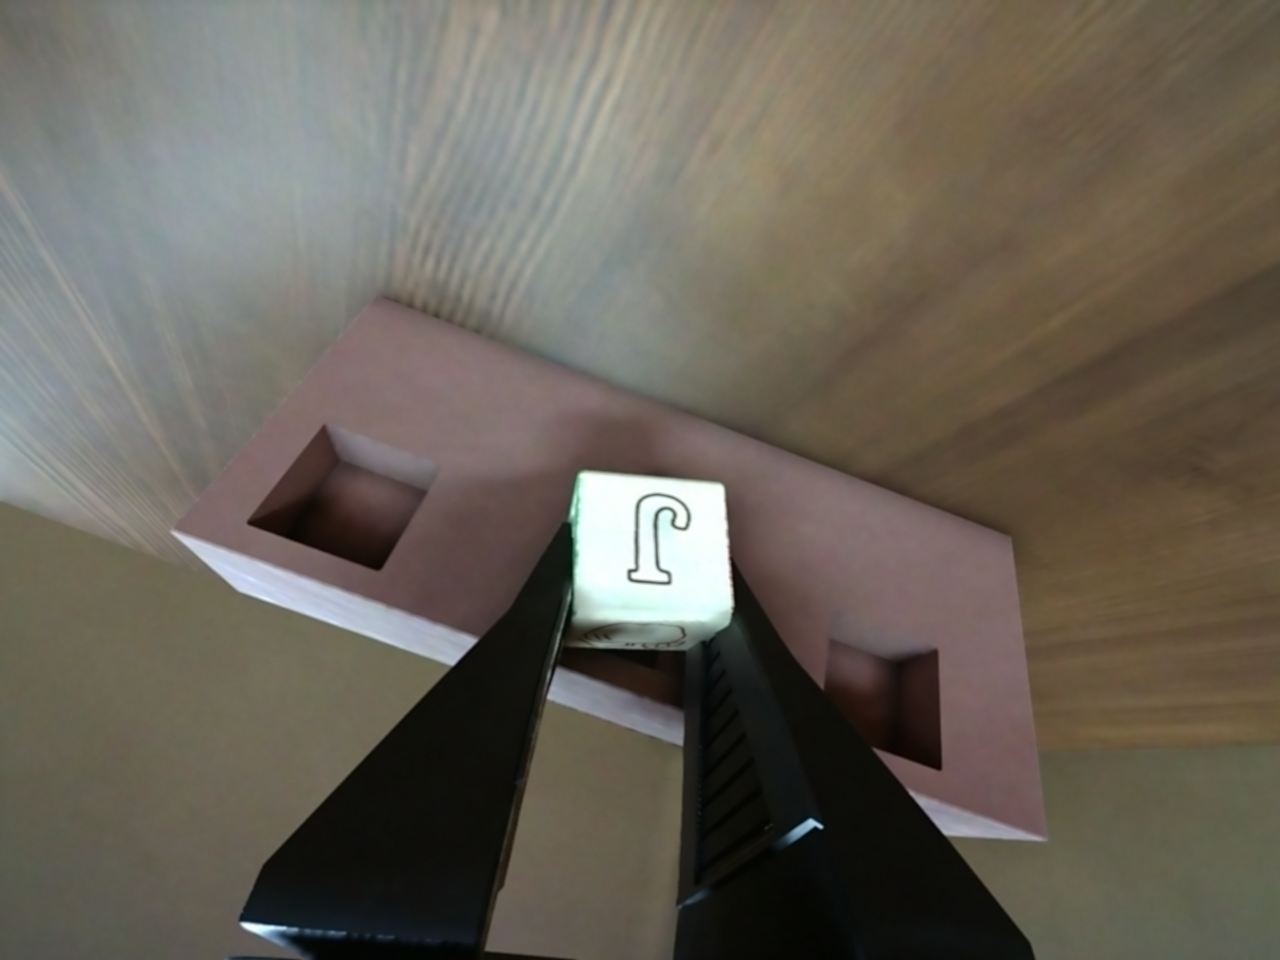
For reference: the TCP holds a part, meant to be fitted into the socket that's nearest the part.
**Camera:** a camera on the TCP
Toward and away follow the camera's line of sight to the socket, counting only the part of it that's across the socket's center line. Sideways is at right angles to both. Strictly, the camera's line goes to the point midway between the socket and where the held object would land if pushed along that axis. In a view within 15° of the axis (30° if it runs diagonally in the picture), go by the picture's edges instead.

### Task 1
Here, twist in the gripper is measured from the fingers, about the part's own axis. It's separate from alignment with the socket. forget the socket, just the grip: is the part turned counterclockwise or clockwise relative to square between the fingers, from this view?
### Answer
counterclockwise
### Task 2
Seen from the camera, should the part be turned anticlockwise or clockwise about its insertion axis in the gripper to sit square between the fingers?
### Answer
Clockwise
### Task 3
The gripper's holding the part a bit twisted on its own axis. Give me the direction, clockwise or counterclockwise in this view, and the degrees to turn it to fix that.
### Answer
Clockwise, 7.4°
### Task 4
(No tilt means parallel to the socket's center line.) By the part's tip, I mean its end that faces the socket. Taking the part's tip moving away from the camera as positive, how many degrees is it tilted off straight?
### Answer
4.1°
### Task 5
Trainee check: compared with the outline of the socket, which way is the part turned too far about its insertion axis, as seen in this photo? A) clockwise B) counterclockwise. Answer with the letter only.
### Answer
B
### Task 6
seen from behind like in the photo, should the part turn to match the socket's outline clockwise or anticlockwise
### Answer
clockwise
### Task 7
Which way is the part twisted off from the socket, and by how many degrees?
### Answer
Counterclockwise, 17.0°
